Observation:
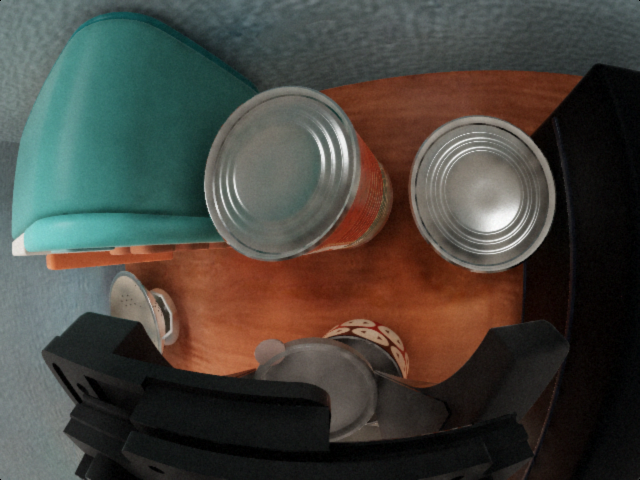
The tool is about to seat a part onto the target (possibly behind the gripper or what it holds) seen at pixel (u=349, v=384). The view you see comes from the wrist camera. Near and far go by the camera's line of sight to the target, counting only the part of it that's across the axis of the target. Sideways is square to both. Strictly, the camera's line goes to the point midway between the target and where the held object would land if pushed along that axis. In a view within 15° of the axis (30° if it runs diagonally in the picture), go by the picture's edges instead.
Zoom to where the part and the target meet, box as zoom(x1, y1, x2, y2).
zoom(170, 210, 440, 480)
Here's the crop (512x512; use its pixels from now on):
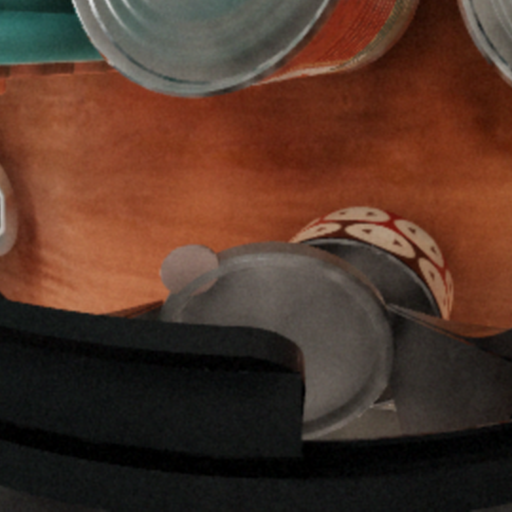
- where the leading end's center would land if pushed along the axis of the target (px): [294, 318]
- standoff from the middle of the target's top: 15.6 mm
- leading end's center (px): [274, 343]
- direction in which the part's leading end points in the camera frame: [0.01, -0.05, 1.00]
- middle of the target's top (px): [340, 330]
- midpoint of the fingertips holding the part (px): [271, 317]
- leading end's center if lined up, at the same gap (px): [323, 357]
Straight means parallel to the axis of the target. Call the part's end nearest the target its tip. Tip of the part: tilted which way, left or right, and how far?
20° to the left
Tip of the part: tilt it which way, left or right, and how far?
20° to the right
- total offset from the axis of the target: 14.8 mm
